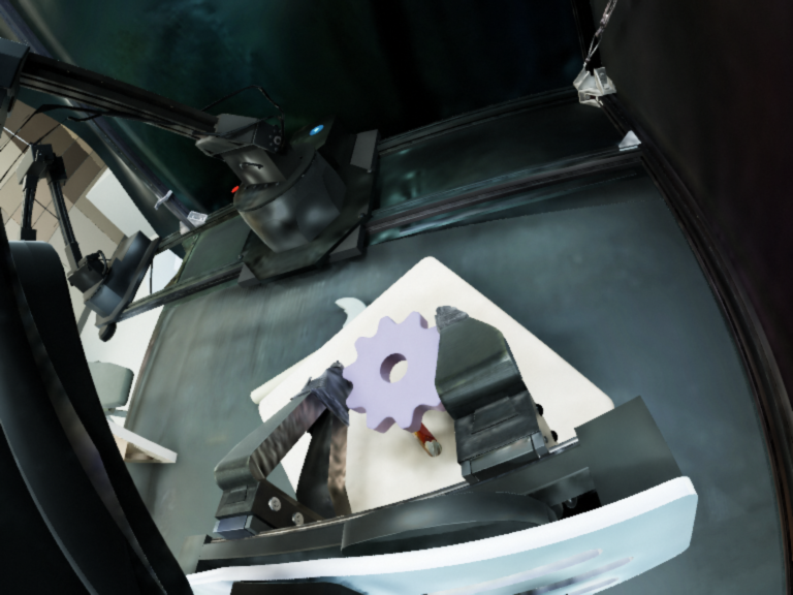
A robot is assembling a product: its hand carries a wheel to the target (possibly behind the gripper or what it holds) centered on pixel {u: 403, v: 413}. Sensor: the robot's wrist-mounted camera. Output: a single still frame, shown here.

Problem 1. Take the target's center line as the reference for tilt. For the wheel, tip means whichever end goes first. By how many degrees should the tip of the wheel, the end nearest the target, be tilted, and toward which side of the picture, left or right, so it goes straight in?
5° to the left
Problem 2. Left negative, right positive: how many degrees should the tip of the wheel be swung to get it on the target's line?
-5°
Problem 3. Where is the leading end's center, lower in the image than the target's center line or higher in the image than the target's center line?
higher
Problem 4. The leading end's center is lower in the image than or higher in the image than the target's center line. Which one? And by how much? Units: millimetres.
5.4 mm higher
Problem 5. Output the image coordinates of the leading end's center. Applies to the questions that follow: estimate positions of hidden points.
(403, 374)
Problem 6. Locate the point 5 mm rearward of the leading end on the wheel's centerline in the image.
(398, 371)
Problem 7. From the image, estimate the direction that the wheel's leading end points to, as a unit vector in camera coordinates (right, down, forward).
[0.48, 0.48, 0.73]
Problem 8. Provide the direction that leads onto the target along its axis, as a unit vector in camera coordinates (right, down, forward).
[0.40, 0.56, 0.73]
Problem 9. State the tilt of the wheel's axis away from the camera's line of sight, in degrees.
35
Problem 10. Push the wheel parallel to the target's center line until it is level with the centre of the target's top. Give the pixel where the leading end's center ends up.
(427, 399)
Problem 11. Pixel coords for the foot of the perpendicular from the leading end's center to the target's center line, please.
(375, 390)
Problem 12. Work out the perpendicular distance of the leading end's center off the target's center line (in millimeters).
14.4
